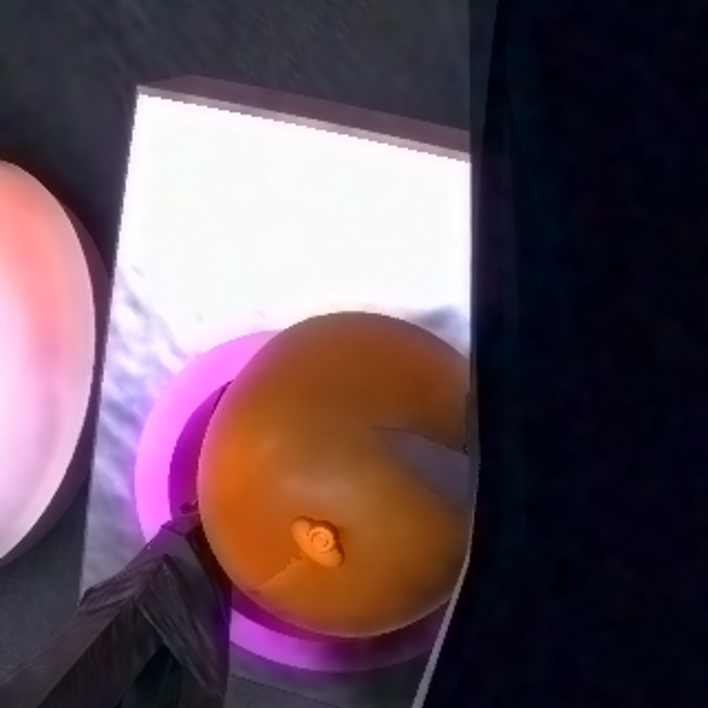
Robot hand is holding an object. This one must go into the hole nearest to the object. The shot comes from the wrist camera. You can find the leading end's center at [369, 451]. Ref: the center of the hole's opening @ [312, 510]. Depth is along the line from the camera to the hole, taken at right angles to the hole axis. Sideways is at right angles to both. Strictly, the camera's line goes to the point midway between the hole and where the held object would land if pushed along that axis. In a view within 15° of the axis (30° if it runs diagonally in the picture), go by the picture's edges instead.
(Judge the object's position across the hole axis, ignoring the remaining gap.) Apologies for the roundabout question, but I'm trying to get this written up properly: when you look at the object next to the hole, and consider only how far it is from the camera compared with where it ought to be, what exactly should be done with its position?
Move it farther from the camera

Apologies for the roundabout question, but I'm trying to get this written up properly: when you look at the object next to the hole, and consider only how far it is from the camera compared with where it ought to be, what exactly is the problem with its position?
It's too close to the camera
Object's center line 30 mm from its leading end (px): [323, 535]
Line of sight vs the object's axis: 25°
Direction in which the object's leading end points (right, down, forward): [0.25, -0.34, 0.91]

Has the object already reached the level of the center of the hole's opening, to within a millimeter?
Yes
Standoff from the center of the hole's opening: 0.0 cm
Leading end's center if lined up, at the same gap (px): [311, 511]
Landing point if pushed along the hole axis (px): [370, 450]
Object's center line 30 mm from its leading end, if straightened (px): [322, 534]
